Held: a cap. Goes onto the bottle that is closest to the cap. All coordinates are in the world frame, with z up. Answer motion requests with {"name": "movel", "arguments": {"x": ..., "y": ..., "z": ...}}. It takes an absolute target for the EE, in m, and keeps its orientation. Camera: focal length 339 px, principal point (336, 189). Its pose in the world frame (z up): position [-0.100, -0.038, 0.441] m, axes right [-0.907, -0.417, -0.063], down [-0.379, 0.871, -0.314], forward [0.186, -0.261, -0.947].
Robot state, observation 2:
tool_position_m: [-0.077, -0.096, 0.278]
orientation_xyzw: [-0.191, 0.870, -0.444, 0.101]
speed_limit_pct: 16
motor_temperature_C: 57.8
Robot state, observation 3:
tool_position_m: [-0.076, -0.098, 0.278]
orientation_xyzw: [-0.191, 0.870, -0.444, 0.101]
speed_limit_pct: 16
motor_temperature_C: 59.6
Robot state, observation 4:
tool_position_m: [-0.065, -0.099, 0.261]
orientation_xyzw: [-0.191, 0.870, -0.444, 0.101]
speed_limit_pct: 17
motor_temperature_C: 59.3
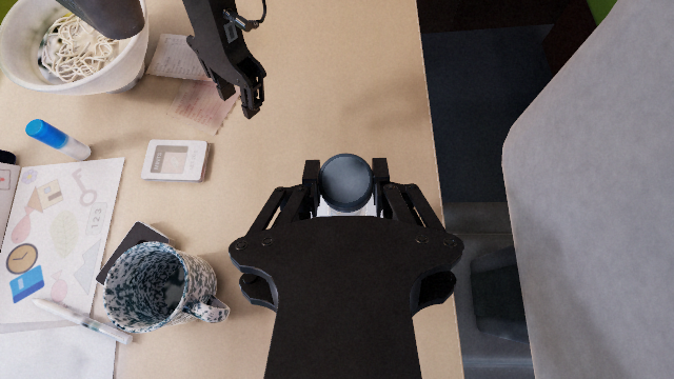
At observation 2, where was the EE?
[-0.077, -0.096, 0.278]

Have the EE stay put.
{"name": "movel", "arguments": {"x": -0.065, "y": -0.099, "z": 0.261}}
